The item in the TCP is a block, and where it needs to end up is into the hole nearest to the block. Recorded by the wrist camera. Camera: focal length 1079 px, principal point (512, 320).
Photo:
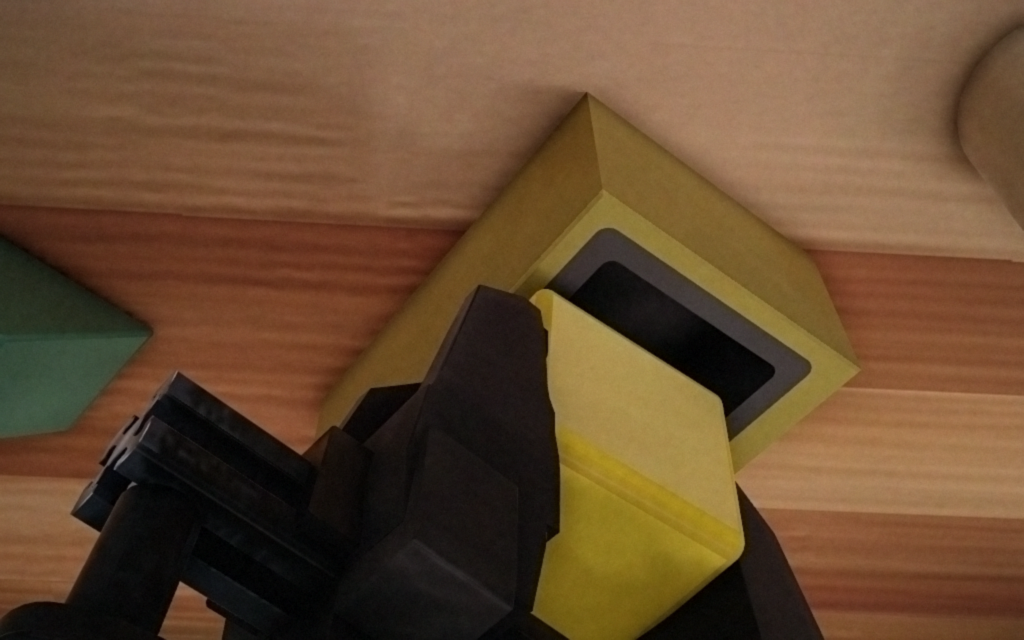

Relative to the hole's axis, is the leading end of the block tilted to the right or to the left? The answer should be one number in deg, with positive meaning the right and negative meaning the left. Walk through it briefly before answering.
Leading end at (571, 406)
20 mm back along its center line: (567, 508)
If it were straight, that would be at (581, 514)
The difference has a component of 12.4 px to the left
At about 8.3 px/mm, that's 12.4 / 8.3 = 1.5 mm
Its rear end leans asin(1.5 / 20) = 4° that way, so its leading end points to the right
Final answer: 4

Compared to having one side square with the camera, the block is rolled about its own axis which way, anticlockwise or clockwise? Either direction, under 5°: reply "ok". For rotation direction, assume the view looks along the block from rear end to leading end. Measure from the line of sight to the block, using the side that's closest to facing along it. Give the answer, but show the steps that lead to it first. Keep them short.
Across its leading end, its midline runs from (481, 351) to (658, 457)
Square to the camera, that would run from (462, 401) to (682, 411)
So it's rolled about 35° clockwise
Final answer: Clockwise

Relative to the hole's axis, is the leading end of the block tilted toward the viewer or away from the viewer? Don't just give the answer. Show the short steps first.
If it were straight, the block would be seen about 41° from end-on
It's seen about 38° from end-on
Its rear end leans 41 - 38 = 3° toward the viewer, so its leading end points away from the viewer
Final answer: Away

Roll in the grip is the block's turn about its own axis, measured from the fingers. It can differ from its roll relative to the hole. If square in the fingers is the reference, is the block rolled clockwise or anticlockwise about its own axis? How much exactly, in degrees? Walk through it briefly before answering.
Across its leading end, its midline runs from (481, 351) to (658, 457)
Square in the fingers, that would run from (490, 341) to (648, 465)
So it's rolled about 8° anticlockwise
Final answer: Anticlockwise, 8°

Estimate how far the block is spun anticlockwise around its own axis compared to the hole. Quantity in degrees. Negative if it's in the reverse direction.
3

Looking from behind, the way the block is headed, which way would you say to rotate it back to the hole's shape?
Clockwise.

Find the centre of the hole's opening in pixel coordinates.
(624, 385)

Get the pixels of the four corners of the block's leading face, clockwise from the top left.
(543, 278), (725, 394), (596, 515), (424, 417)

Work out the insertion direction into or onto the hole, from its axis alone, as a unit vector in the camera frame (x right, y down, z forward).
[-0.01, -0.59, 0.81]

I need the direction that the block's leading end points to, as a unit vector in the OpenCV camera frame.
[0.07, -0.55, 0.83]

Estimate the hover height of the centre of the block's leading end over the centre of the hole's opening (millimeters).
4.2 mm

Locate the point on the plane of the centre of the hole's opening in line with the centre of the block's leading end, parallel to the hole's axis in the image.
(570, 386)
